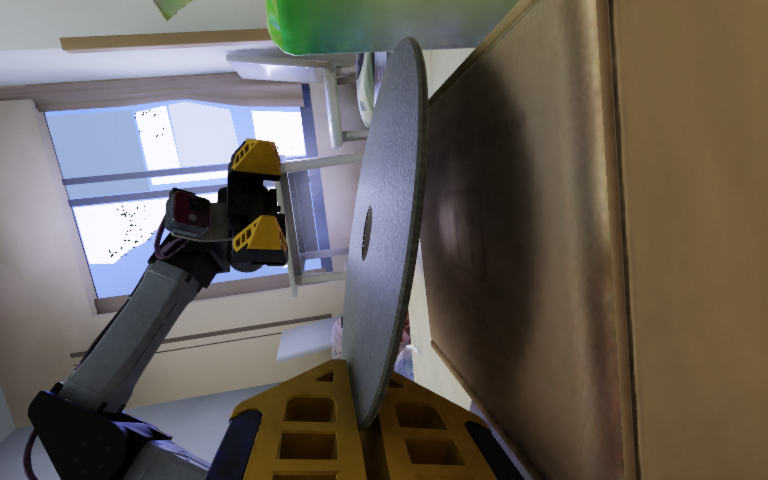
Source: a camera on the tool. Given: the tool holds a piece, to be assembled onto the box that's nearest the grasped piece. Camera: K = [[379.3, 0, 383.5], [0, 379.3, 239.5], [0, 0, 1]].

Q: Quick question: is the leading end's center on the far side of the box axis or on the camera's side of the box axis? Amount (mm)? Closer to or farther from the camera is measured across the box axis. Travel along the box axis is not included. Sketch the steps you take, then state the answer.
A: Leading end at (375, 234), box at (464, 252)
Gap along the axis ≈ 22.5 mm
Pushed straight on, it lands at (451, 224)
Its miss has a component of 9.4 px away from the camera
Scale that way ≈ 1.19 px/mm
Offset = 9.4 / 1.19 = 7.9 mm
So: far side, 7.9 mm
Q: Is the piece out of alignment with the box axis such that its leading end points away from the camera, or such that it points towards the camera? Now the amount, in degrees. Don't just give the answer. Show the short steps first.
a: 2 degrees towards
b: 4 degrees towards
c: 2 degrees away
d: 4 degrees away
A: If it were straight, the piece would be seen about 83° from end-on
It's seen about 81° from end-on
Its back end leans 83 - 81 = 2° towards the camera, so its leading end points away from the camera
So: c
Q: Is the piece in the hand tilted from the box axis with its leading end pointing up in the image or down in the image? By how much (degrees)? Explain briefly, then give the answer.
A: Leading end at (375, 234)
10 mm back along its center line: (340, 229)
If it were straight, that would be at (340, 238)
The difference has a component of 8.9 px up in the image
At about 3.58 px/mm, that's 8.9 / 3.58 = 2.5 mm
Its back end leans asin(2.5 / 10) = 14° that way, so its leading end points down in the image
So: down, 14 degrees
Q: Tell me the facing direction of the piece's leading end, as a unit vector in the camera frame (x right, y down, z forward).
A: [0.98, 0.13, 0.18]
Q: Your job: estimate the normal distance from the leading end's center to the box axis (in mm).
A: 11.4 mm
